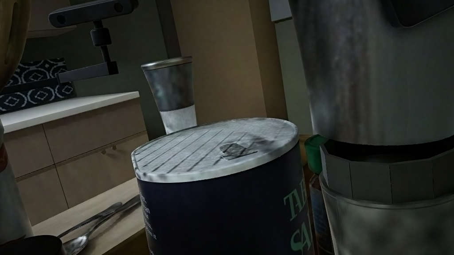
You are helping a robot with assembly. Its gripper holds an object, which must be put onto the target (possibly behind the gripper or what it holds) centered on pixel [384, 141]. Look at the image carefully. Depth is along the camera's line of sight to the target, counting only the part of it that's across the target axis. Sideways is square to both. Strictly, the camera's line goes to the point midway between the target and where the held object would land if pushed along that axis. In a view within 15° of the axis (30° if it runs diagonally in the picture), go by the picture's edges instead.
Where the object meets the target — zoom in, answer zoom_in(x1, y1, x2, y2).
zoom_in(234, 10, 454, 230)
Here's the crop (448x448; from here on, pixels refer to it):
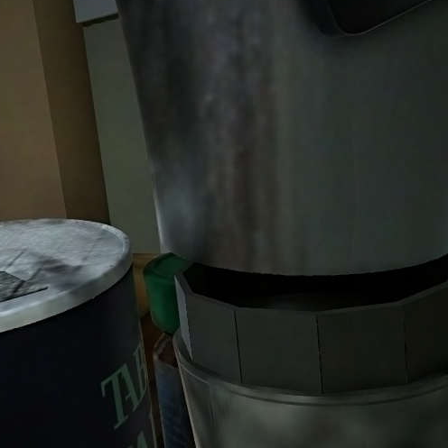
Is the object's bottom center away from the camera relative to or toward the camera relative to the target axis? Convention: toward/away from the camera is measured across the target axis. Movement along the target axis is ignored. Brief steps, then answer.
Bottom at (297, 234), target at (307, 266)
Gap along the axis ≈ 3.4 mm
Pushed straight on, it lands at (299, 252)
Its miss has a component of 14.0 px away from the camera
Scale that way ≈ 1.74 px/mm
Offset = 14.0 / 1.74 = 8.0 mm
Answer: Away
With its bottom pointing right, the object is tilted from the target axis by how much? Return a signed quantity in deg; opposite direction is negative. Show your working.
Bottom at (297, 234)
30 mm back along its center line: (298, 63)
If it were straight, that would be at (284, 65)
The difference has a component of 13.6 px right
At about 6.54 px/mm, that's 13.6 / 6.54 = 2.1 mm
Its tail end leans asin(2.1 / 30) = 4° that way, so its bottom points left
Answer: -4
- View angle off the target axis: 72°
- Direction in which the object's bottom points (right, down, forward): [0.11, 0.96, 0.24]
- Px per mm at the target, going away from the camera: 1.9
